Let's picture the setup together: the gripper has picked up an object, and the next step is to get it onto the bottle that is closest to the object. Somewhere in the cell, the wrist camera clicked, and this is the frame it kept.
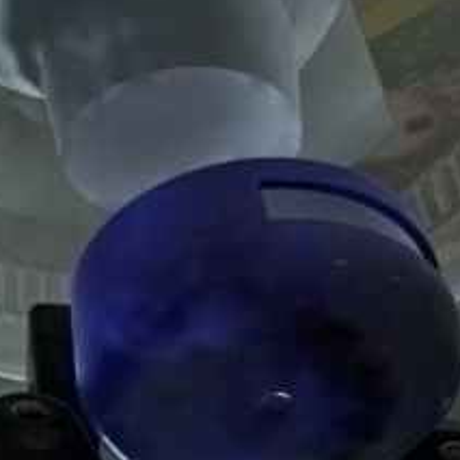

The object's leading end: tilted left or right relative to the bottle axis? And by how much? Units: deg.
left, 2°

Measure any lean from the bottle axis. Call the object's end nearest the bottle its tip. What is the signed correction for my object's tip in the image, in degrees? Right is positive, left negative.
2°

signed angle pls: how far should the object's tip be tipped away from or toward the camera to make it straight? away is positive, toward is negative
-11°

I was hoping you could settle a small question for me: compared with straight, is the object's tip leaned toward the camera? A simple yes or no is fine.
No
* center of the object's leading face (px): (247, 292)
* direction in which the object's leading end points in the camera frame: [0.01, -0.61, 0.79]
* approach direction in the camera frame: [0.00, -0.75, 0.67]
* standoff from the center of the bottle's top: 22.2 mm
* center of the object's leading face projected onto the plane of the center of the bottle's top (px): (218, 142)
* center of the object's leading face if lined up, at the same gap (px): (203, 299)
